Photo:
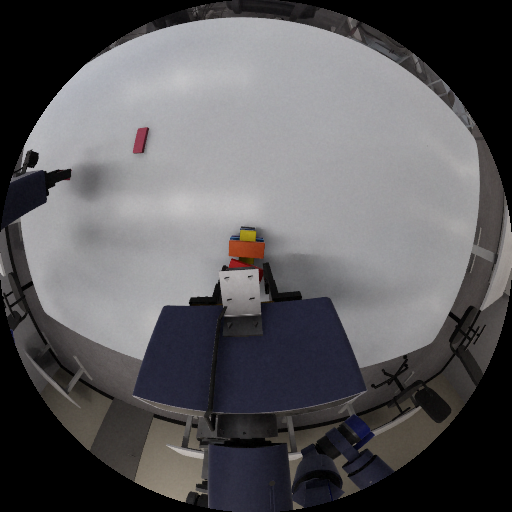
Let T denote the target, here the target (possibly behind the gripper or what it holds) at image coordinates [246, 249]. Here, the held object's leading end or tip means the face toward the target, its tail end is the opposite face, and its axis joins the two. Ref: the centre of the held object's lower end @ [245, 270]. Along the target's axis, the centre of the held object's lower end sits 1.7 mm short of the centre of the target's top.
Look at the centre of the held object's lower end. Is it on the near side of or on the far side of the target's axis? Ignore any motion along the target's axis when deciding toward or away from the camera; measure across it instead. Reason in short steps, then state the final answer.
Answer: Leading end at [245, 270], target at [246, 249]
Gap along the axis ≈ 1.7 mm
Pushed straight on, it lands at [245, 270]
Its miss has a component of 20.1 px to the far side
Scale that way ≈ 0.77 px/mm
Offset = 20.1 / 0.77 = 26.1 mm
So: Far side
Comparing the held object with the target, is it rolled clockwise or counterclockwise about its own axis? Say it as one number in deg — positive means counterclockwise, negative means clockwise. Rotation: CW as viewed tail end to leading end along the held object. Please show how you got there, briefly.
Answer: Across its leading end, its midline runs from [229, 265] to [262, 276]
Matched to the target, that would run from [228, 269] to [263, 271]
So it's rolled about 15° clockwise
So: -15
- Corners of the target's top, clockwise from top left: [228, 240], [265, 243], [263, 259], [228, 256]
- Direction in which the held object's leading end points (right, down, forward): [-0.02, -0.27, 0.96]
